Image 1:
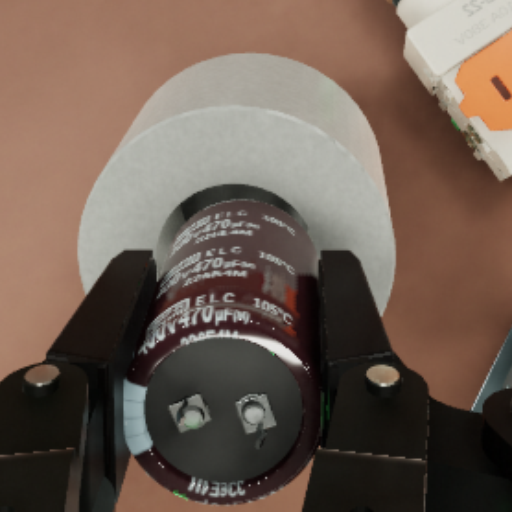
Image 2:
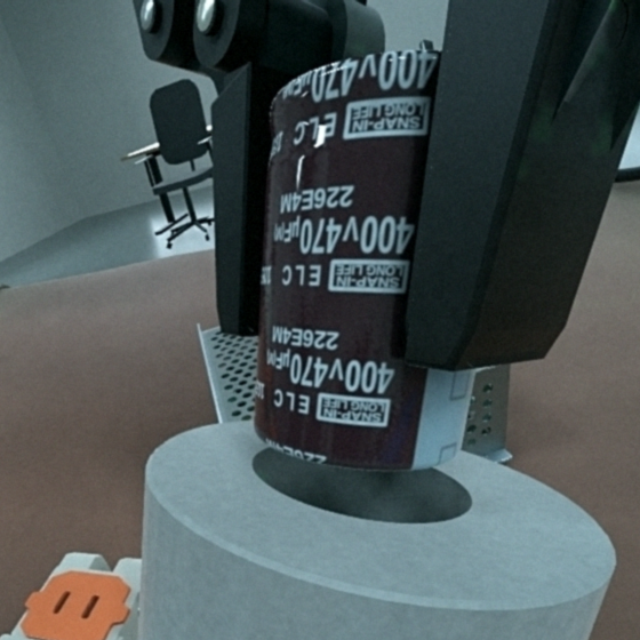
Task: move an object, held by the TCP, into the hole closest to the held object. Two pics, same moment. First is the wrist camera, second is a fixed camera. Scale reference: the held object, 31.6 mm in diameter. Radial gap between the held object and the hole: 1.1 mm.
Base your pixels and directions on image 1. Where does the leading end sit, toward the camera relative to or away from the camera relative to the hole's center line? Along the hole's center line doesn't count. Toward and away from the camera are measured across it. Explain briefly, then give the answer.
Image 1: leading end at (242, 271), hole at (235, 259)
Image 2: leading end at (351, 438), hole at (356, 474)
Let g be the gap along the axis, d the offset away from image 1's camera, and s the offset to the right in image 1
s ≈ 1.9 mm
In image 1 it looks 2.1 mm out along the axis: 0.48 g + 0.88 d - 0.01 s = 2.1
In image 2 it looks 5.6 mm out along the axis: 0.95 g + 0.22 d + 0.24 s = 5.6
Solving: g = 5.6 mm, d = -0.6 mm
Final answer: Toward
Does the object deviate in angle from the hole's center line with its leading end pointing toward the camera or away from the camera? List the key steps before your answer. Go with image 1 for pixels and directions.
If it were straight, the object would be seen about 29° from end-on
It's seen about 26° from end-on
Its tail end leans 29 - 26 = 3° toward the camera, so its leading end points away from the camera
Final answer: Away
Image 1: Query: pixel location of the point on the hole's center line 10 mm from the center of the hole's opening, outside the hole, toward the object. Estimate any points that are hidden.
(230, 284)
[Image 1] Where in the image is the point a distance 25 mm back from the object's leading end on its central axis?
(233, 337)
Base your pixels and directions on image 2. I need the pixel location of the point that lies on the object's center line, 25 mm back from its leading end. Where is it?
(370, 273)
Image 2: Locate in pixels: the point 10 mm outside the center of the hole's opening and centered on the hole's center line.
(367, 414)
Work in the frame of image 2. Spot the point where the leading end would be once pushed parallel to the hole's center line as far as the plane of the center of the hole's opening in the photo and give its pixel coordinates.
(345, 470)
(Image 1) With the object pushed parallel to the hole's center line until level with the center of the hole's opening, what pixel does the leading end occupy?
(245, 257)
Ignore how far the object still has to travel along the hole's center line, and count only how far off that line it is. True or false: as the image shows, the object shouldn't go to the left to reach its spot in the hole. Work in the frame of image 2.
True
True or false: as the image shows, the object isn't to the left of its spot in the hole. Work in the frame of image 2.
False
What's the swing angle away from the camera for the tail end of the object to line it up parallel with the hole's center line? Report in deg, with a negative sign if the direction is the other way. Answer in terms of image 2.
1
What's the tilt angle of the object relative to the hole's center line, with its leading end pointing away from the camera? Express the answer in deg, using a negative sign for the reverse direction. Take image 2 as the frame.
1
